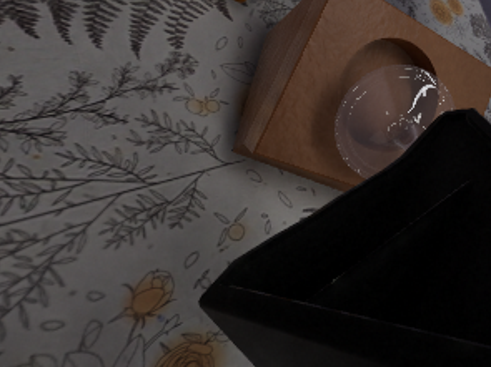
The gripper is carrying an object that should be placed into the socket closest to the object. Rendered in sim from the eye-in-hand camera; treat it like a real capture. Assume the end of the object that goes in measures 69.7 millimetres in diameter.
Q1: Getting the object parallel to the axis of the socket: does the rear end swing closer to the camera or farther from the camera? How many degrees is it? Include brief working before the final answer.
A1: Leading end at (397, 124)
20 mm back along its center line: (406, 137)
If it were straight, that would be at (415, 130)
The difference has a component of 6.6 px closer to the camera
At about 1.62 px/mm, that's 6.6 / 1.62 = 4.1 mm
Its rear end leans asin(4.1 / 20) = 12° that way, so its leading end points farther from the camera
Final answer: farther, 12 deg
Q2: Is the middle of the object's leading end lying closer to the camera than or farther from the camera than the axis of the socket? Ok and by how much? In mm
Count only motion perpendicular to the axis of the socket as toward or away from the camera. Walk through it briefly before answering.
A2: Leading end at (397, 124), socket at (391, 94)
Gap along the axis ≈ 26.5 mm
Pushed straight in, it lands at (376, 118)
Its miss has a component of 9.5 px closer to the camera
Scale that way ≈ 1.42 px/mm
Offset = 9.5 / 1.42 = 6.7 mm
Final answer: closer, 6.7 mm
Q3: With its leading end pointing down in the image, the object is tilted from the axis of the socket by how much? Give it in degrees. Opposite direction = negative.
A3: -14
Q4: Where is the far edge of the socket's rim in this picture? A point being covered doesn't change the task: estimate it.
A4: (437, 106)
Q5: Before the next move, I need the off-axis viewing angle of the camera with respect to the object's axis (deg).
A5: 24 deg
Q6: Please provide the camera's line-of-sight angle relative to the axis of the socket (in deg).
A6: 29 deg
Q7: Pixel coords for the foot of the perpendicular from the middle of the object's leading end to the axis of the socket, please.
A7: (413, 98)
